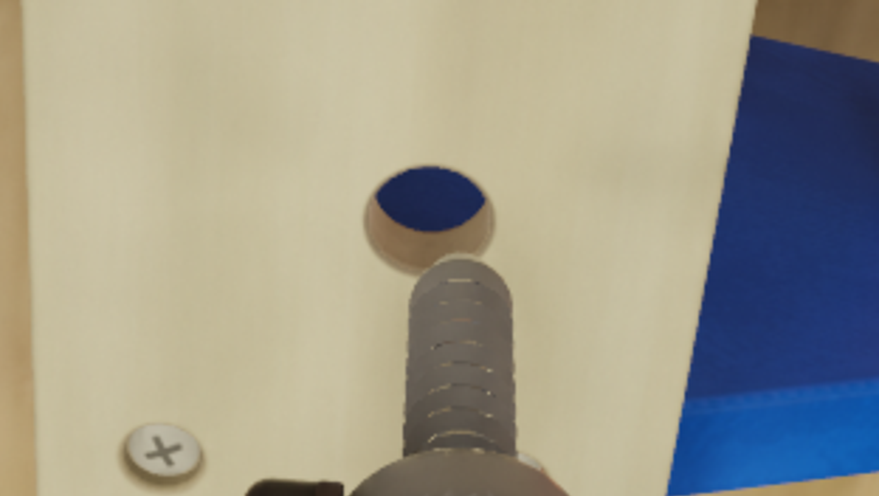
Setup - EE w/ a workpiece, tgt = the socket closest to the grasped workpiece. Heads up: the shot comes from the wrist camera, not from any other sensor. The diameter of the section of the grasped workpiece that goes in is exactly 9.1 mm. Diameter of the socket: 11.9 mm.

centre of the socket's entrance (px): (429, 223)
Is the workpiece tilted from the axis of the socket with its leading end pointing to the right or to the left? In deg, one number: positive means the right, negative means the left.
0
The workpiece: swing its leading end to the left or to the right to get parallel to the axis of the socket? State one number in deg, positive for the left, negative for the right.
0
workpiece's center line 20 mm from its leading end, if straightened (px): (458, 408)
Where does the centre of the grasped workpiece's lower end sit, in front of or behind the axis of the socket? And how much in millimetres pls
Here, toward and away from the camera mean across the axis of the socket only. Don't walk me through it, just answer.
6.5 mm in front
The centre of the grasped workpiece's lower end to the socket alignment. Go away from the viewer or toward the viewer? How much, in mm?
6.5 mm away
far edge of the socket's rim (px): (427, 275)
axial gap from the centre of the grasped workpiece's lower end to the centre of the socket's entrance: 20.9 mm
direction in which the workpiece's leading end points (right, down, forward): [0.09, -0.54, 0.84]
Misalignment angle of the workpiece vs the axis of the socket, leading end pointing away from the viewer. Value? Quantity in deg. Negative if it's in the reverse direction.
3
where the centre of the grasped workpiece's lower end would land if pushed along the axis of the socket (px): (462, 166)
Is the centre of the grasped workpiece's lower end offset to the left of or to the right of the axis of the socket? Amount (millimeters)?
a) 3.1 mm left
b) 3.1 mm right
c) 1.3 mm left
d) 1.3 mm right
b
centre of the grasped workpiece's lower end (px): (460, 279)
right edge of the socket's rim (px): (490, 224)
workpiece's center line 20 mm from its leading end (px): (460, 398)
